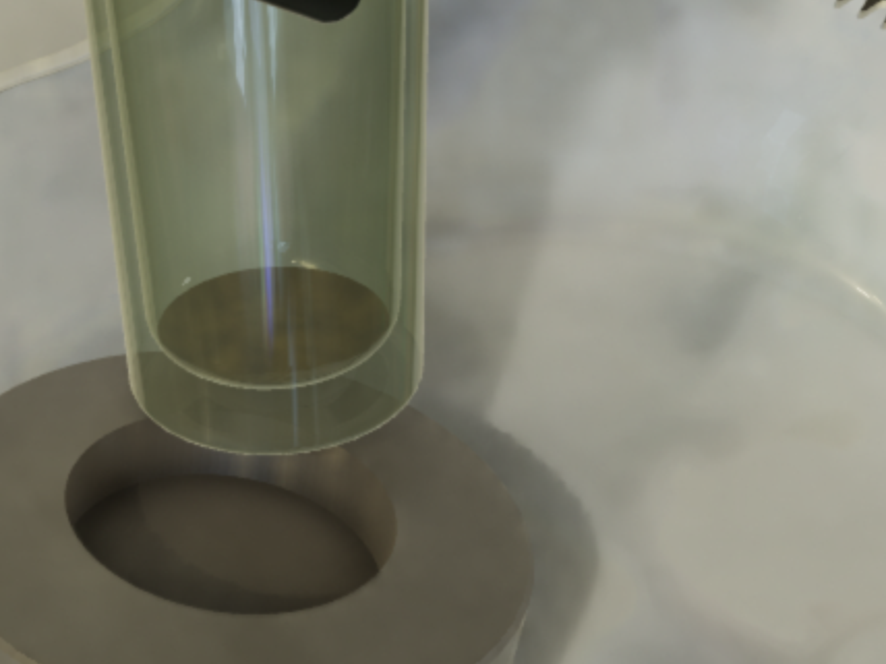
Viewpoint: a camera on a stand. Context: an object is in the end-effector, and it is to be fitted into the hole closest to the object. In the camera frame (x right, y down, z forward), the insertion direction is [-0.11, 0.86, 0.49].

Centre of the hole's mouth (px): x=232, y=502
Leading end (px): x=276, y=374
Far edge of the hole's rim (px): x=246, y=413
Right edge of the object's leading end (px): x=421, y=375
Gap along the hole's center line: 4.8 mm
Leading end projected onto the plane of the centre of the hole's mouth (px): x=272, y=401

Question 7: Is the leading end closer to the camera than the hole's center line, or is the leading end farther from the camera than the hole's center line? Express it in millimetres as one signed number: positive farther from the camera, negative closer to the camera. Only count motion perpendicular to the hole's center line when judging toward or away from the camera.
27.4

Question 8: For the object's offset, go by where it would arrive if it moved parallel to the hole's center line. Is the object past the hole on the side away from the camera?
Yes

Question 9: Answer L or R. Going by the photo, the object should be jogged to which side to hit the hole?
L

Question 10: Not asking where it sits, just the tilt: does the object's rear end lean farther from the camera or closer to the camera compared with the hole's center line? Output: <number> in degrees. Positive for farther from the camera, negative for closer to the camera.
-3

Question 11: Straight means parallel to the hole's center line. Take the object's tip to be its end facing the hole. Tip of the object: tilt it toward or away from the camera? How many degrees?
Toward, 3°

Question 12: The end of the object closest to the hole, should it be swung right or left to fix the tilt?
It should be swung left.

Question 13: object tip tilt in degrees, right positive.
10
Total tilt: 10°
